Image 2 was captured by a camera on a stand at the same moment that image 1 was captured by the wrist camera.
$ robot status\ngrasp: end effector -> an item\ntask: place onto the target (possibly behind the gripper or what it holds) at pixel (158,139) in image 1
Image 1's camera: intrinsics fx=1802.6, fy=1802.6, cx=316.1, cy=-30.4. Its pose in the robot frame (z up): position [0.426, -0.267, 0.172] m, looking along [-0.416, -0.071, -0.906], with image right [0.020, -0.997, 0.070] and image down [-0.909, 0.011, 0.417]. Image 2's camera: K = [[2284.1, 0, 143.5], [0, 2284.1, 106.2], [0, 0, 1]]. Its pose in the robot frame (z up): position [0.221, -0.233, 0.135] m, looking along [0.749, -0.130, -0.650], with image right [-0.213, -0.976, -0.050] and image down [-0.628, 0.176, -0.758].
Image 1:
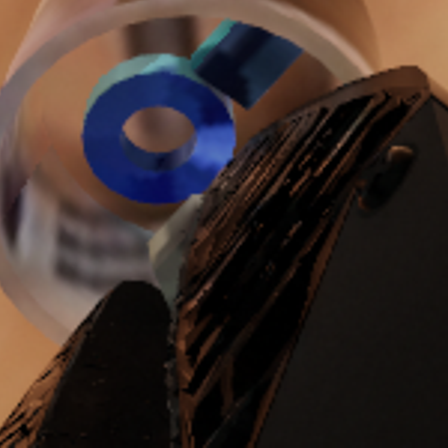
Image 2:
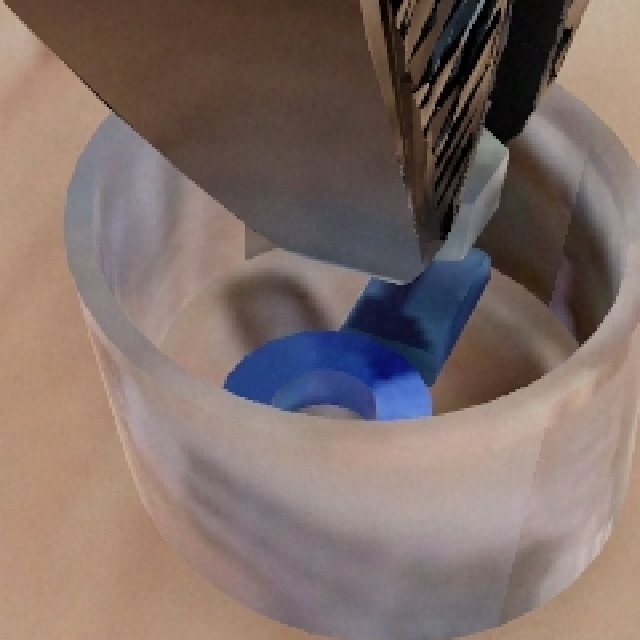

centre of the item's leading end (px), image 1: (215, 248)
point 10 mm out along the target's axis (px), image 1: (157, 190)
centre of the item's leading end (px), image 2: (404, 203)
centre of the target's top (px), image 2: (324, 408)
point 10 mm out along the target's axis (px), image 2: (324, 313)
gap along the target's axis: 20 mm
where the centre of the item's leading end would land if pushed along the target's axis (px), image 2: (397, 398)
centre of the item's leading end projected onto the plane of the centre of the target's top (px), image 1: (211, 142)

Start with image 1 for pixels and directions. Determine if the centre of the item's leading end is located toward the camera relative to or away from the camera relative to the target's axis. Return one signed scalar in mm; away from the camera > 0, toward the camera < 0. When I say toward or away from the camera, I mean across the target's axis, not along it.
0

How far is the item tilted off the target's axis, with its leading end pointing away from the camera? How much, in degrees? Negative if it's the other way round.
1

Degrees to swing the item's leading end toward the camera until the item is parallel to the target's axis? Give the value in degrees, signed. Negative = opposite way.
1

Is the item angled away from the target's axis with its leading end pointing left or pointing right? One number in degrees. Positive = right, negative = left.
-7

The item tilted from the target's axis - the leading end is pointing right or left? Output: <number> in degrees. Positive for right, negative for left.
-7

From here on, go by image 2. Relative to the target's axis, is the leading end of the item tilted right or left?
left

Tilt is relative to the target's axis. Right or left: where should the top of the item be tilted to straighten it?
left
